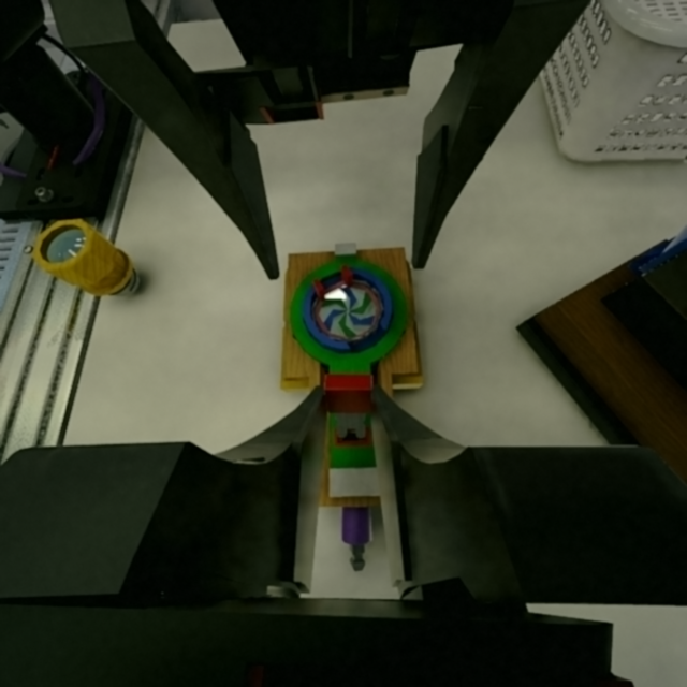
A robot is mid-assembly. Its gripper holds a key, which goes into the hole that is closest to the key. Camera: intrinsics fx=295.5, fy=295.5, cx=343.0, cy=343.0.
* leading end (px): [351, 435]
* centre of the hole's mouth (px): [352, 436]
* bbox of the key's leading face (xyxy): [339, 432, 363, 438]
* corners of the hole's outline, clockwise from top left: [338, 431], [366, 430], [366, 441], [338, 442]
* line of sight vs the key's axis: 28 degrees
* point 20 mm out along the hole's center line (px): [351, 436]
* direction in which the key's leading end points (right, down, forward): [0.05, 0.71, 0.71]
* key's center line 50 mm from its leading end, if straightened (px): [347, 434]
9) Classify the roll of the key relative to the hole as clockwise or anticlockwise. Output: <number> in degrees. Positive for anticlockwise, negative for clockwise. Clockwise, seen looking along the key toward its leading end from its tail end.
-3
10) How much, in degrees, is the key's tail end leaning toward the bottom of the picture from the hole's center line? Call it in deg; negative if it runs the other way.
-27
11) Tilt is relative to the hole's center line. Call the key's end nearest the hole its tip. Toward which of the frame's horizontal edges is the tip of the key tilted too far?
Toward the bottom edge
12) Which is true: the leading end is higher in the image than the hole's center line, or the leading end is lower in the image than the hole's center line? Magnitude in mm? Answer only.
higher, 0.3 mm
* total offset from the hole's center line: 0.3 mm
